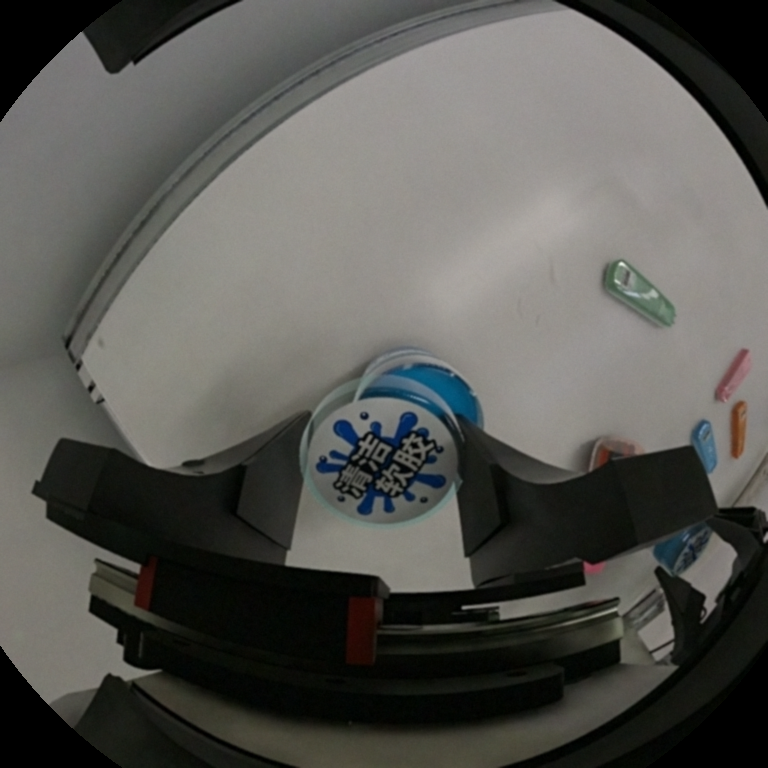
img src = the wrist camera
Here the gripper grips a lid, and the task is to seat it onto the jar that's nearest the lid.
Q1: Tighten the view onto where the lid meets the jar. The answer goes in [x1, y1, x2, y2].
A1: [170, 280, 530, 640]
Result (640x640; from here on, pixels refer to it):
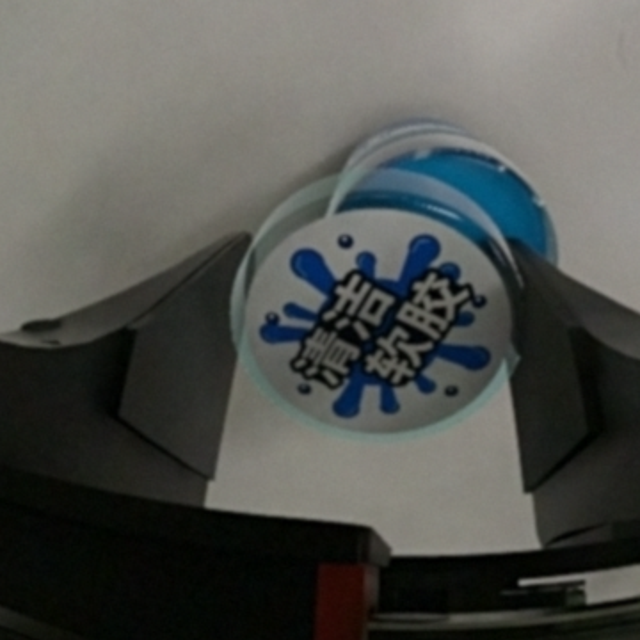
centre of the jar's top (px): (442, 270)
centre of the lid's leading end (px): (379, 300)
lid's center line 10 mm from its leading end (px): (378, 321)
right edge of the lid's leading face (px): (515, 281)
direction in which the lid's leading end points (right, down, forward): [0.02, -0.30, 0.95]
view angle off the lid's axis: 29.1°
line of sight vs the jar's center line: 22.1°
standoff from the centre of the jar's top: 1.21 cm
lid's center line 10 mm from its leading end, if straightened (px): (379, 318)
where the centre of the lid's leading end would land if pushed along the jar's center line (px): (379, 281)
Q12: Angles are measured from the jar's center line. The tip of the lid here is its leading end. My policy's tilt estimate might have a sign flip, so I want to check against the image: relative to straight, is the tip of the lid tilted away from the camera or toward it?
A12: The tip is tilted toward the camera.
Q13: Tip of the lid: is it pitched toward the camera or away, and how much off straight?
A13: Toward, 4.7°
